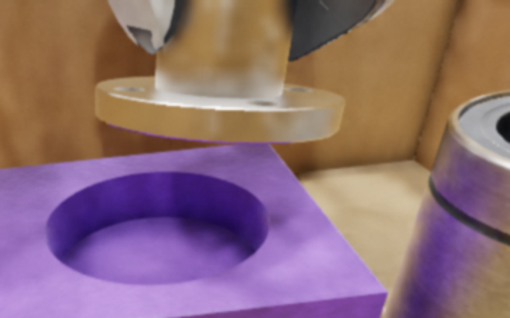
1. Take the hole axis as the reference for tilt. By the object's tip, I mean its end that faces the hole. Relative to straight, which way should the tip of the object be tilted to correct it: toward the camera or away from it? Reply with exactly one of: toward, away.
away
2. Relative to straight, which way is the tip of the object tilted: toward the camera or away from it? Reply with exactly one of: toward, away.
toward
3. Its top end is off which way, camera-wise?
Away from the camera.
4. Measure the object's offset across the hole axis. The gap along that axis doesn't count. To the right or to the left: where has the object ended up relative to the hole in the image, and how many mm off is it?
To the right, 14.7 mm
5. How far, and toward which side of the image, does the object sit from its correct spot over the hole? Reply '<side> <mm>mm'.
right 14.7mm
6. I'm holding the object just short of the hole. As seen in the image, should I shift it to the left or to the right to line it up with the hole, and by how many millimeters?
To the left, 14.7 mm
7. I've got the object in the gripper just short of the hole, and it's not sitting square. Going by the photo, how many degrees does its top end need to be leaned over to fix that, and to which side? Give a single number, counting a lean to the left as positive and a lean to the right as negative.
5°
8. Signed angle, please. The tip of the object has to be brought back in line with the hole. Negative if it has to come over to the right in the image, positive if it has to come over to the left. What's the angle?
-5°
